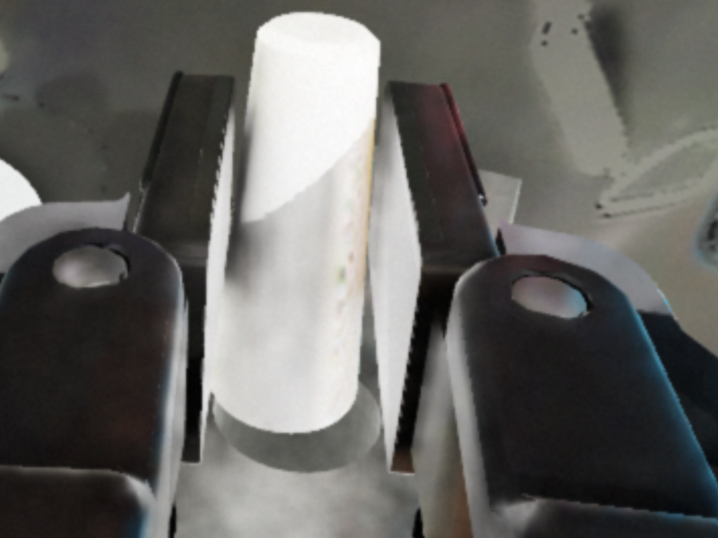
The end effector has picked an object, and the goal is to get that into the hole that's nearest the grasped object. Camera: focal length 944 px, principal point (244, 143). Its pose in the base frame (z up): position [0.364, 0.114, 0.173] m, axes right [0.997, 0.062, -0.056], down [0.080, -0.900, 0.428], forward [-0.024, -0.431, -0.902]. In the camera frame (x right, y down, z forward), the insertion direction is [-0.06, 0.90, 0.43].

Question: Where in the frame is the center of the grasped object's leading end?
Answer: (282, 383)

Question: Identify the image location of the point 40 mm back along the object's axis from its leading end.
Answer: (315, 71)

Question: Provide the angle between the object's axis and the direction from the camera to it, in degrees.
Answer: 51°

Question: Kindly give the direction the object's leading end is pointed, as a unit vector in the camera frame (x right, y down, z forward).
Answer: [-0.07, 0.90, 0.42]

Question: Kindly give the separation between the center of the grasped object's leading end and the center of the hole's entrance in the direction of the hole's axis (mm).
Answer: 6 mm

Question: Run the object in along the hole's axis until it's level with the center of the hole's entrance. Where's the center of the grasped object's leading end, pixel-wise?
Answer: (278, 420)

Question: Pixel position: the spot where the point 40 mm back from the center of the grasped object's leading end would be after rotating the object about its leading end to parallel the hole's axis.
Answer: (313, 72)

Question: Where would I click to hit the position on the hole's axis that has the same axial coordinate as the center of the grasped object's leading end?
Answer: (301, 373)

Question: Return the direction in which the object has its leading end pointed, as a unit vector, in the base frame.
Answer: [0.00, -1.00, 0.01]

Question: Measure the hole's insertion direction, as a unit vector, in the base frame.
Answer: [0.00, -1.00, 0.00]

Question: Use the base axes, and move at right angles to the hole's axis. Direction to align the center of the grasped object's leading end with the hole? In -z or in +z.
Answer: -z

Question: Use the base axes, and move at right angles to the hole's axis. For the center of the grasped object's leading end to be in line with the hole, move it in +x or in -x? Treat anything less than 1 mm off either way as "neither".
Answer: +x

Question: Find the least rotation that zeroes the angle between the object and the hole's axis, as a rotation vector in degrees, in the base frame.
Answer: [0, 0, 0]

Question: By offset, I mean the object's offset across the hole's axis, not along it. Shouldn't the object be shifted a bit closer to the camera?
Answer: No

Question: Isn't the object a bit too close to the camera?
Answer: Yes
